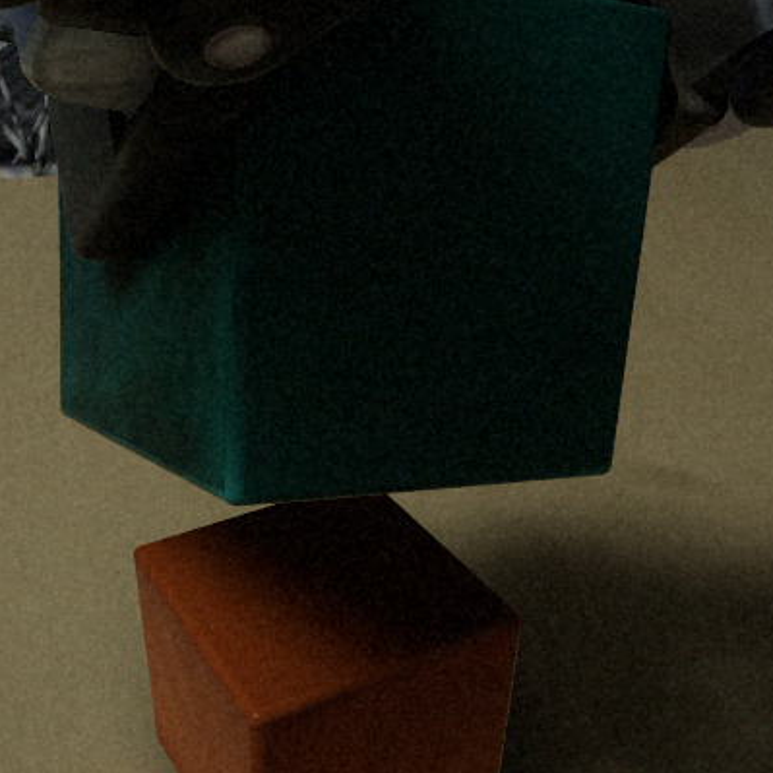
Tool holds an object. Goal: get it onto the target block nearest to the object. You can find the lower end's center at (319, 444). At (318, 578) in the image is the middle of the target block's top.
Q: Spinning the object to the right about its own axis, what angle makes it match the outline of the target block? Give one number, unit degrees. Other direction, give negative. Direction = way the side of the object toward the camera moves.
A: -2
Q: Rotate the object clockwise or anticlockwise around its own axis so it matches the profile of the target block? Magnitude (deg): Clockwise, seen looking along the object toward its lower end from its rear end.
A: Clockwise, 2 deg
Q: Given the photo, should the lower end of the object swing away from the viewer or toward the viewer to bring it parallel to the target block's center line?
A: Away
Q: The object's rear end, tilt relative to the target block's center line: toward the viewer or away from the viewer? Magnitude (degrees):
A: Away, 20 deg
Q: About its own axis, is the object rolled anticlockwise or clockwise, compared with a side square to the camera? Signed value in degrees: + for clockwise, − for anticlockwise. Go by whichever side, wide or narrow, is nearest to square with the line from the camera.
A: -32
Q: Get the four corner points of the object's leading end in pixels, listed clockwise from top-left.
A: (57, 416), (375, 404), (614, 477), (227, 511)
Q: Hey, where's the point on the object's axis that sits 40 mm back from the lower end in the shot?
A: (343, 102)
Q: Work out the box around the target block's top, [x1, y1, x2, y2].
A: [128, 470, 528, 724]
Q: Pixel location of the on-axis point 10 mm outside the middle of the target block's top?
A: (318, 518)
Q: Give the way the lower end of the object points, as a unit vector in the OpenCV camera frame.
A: [-0.06, 0.96, 0.26]
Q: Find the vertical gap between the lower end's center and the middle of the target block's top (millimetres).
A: 21 mm
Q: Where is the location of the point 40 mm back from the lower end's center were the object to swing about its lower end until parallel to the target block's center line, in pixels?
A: (319, 112)
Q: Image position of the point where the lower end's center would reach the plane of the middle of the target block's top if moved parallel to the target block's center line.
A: (319, 578)
